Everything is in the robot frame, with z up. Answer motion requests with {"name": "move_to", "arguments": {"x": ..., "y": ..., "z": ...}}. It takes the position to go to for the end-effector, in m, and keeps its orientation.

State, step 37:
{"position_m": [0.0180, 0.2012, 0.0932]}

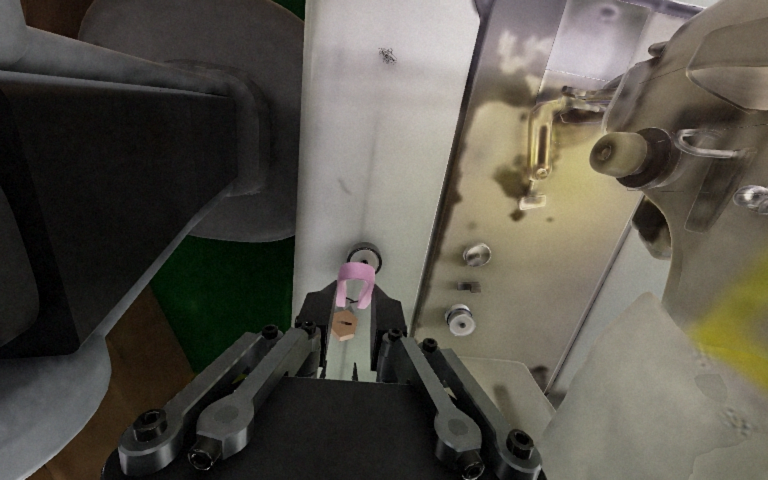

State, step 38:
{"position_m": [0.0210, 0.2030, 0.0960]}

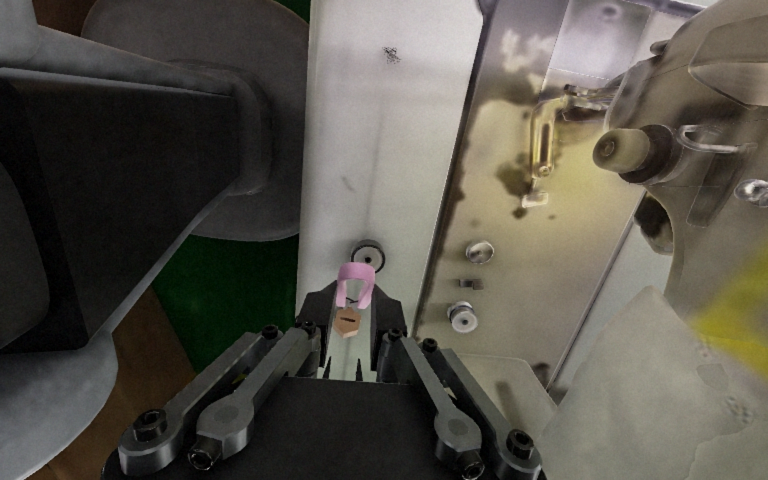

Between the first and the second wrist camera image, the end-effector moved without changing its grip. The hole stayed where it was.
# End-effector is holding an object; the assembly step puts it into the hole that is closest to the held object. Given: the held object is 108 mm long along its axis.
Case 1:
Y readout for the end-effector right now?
0.2030
